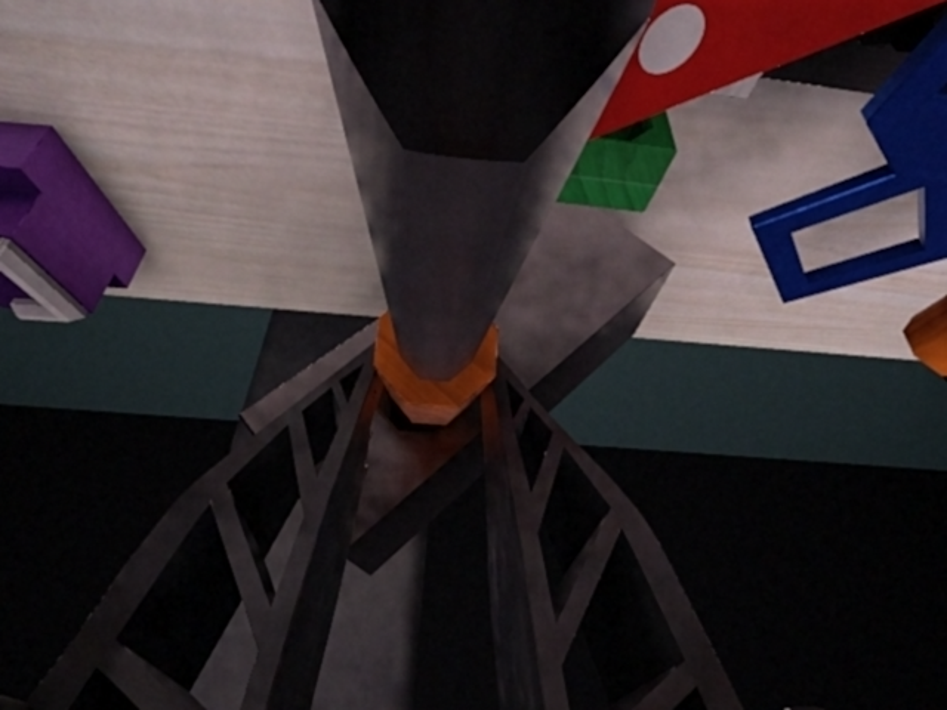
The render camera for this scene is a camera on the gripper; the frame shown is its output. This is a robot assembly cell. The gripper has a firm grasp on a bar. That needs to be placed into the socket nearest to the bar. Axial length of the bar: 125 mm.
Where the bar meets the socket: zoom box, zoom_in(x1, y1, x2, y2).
zoom_in(230, 170, 590, 530)
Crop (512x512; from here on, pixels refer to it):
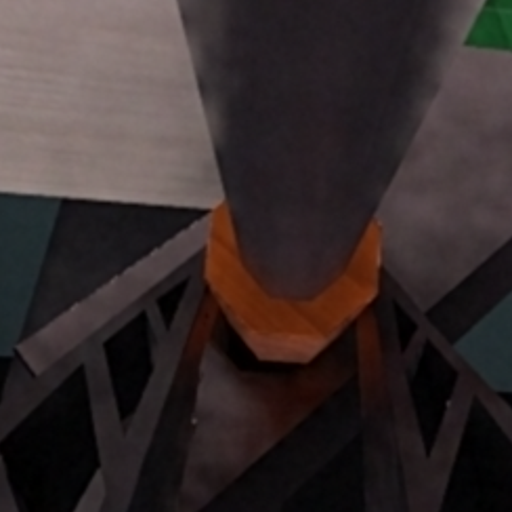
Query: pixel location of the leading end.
x=288, y=305
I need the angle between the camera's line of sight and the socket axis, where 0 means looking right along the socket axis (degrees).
26.0
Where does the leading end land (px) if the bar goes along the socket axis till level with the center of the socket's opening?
x=289, y=317
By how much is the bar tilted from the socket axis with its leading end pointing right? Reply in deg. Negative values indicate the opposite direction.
-1.2
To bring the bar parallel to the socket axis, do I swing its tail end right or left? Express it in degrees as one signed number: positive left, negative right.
1.2
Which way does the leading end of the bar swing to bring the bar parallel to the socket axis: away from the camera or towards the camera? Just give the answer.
towards
